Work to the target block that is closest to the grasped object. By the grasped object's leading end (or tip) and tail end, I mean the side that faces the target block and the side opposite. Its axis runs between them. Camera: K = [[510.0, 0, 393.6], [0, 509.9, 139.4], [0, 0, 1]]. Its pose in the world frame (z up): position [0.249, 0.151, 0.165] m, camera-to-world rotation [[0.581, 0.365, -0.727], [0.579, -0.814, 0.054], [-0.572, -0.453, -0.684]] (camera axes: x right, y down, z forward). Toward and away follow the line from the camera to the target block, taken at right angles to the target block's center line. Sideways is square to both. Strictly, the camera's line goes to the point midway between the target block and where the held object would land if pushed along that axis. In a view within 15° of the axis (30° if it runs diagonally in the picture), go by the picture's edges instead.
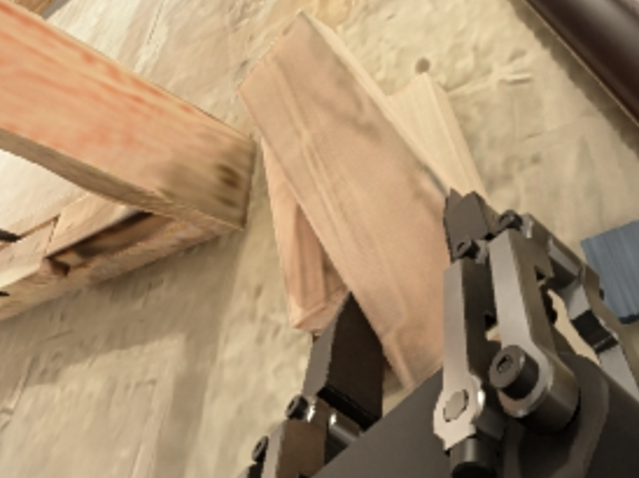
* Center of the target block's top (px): (424, 203)
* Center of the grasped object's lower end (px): (377, 177)
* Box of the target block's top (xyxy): [360, 70, 530, 394]
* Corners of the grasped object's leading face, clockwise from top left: (332, 29), (546, 293), (439, 383), (267, 103)
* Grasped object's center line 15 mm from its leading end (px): (356, 171)
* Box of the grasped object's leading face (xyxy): [267, 29, 546, 383]
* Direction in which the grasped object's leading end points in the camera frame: [0.52, 0.24, 0.82]
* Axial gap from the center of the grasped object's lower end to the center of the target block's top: 36.3 mm
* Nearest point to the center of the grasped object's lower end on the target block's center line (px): (379, 172)
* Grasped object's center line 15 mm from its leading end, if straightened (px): (355, 163)
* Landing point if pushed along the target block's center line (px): (422, 208)

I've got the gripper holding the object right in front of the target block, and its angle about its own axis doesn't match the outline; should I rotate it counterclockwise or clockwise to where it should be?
Rotate it 14° clockwise.

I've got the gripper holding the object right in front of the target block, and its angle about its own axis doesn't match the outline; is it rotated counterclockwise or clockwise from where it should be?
It's rotated 14° counterclockwise from where it should be.

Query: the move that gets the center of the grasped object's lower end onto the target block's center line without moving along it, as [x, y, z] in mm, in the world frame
[-0.4, 2.5, 0.0]

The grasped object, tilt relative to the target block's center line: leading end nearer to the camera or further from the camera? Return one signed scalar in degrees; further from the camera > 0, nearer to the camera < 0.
12

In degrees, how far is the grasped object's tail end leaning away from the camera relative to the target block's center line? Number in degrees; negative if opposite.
-12

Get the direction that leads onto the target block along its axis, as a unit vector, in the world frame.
[0.00, 0.00, -1.00]
